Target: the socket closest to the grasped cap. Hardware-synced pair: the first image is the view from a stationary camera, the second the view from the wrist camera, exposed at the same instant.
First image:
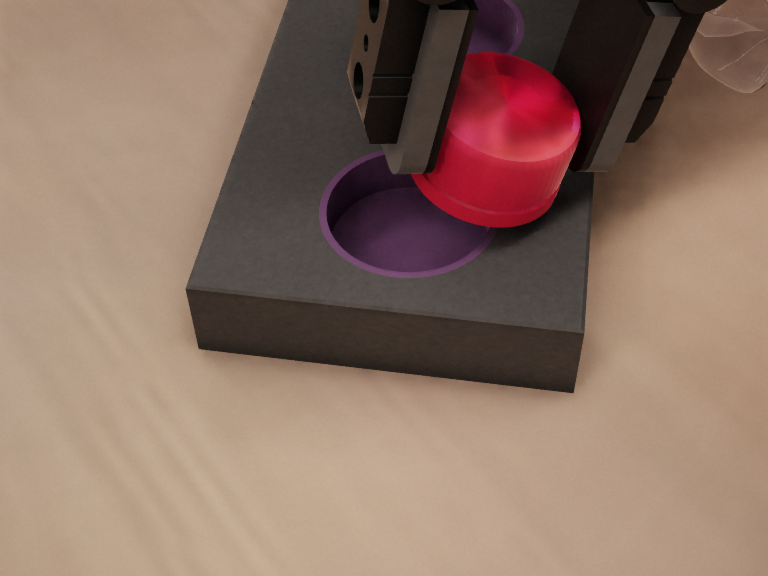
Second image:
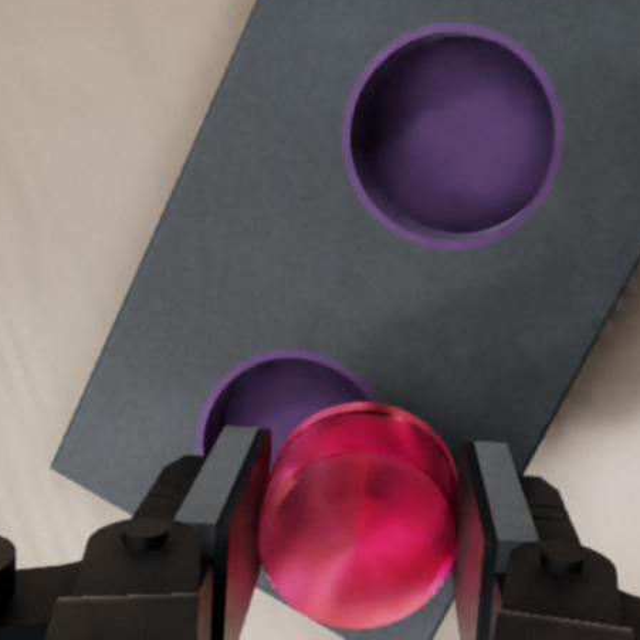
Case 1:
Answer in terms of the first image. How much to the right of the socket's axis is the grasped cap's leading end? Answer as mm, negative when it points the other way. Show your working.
Leading end at (483, 168), socket at (409, 209)
Gap along the axis ≈ 8.7 mm
Pushed straight in, it lands at (481, 200)
Its miss has a component of 71.8 px to the right
Scale that way ≈ 5.05 px/mm
Offset = 71.8 / 5.05 = 14.2 mm
Answer: 14.2
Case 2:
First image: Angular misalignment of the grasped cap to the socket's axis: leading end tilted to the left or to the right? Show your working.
Leading end at (483, 168)
10 mm back along its center line: (497, 131)
If it were straight, that would be at (486, 128)
The difference has a component of 11.7 px to the right
At about 5.37 px/mm, that's 11.7 / 5.37 = 2.2 mm
Its tail end leans asin(2.2 / 10) = 13° that way, so its leading end points to the left
Answer: left
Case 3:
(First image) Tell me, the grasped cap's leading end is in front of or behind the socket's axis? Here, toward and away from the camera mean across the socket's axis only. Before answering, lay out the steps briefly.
The first image: leading end at (483, 168), socket at (409, 209)
The second image: leading end at (363, 489), socket at (294, 452)
Let g be the gap along the axis, d the offset away from the first image's camera, and s the offset to the right in the first image
s ≈ 14.2 mm
In the first image it looks 7.9 mm out along the axis: 0.7 g + 0.71 d - 0.03 s = 7.9
In the second image it looks -3.3 mm out along the axis: 0.45 g - 0.84 d - 0.32 s = -3.3
Solving: g = 8.7 mm, d = 3.2 mm
Answer: behind
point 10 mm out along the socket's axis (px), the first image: (409, 172)
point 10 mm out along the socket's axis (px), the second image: (274, 473)
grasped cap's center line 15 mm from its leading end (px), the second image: (358, 538)
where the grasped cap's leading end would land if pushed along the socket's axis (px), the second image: (376, 470)
